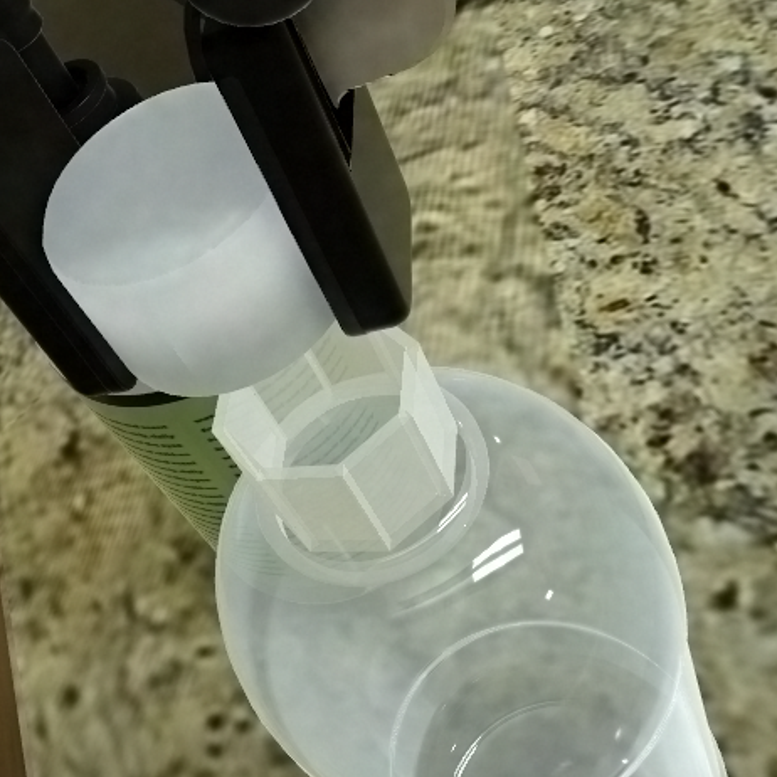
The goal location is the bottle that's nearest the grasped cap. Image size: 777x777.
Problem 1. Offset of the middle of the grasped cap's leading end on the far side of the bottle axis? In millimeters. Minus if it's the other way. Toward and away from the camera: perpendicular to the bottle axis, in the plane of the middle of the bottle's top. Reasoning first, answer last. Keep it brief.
Bottom at (231, 290), bottle at (312, 388)
Gap along the axis ≈ 6.5 mm
Pushed straight on, it lands at (253, 325)
Its miss has a component of 84.7 px to the far side
Scale that way ≈ 6.57 px/mm
Offset = 84.7 / 6.57 = 12.9 mm
So: 12.9
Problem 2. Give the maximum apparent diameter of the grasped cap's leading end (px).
261
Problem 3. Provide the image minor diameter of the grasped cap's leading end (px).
175
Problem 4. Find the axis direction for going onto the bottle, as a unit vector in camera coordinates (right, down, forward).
[0.46, 0.60, 0.66]
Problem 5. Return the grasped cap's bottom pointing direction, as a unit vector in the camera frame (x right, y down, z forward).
[0.47, 0.59, 0.66]
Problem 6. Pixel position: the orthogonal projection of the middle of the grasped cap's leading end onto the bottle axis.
(291, 352)
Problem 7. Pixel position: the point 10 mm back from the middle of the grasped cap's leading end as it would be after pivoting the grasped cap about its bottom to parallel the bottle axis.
(193, 230)
